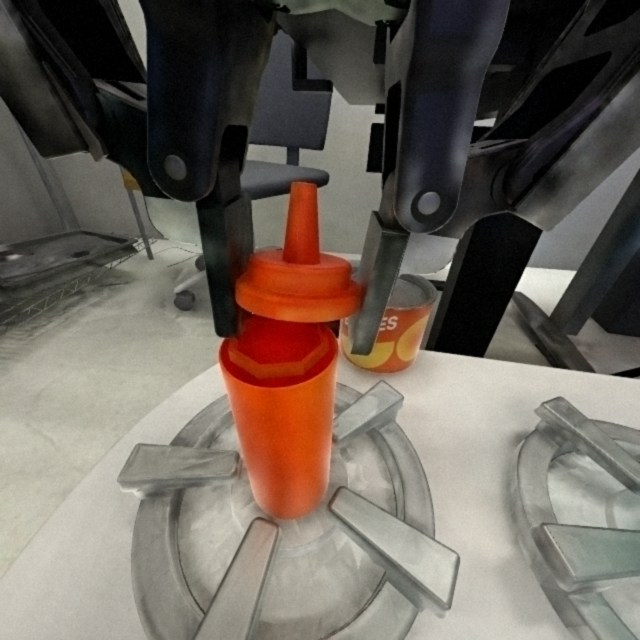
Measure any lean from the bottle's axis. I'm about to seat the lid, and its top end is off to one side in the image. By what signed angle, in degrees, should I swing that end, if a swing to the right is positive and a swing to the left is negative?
-6°
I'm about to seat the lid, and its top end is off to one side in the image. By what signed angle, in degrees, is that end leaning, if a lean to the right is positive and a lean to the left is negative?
6°
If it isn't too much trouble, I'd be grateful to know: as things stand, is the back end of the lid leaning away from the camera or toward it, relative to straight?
Away
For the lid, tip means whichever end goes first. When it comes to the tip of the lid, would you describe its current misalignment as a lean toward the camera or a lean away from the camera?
Toward
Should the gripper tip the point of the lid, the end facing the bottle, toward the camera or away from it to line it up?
Away from it
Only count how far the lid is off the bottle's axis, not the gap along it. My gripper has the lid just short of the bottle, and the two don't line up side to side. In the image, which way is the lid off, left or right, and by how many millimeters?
Right, 6 mm
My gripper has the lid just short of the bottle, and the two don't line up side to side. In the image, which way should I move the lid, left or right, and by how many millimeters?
Left, 6 mm
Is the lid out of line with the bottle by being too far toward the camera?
No
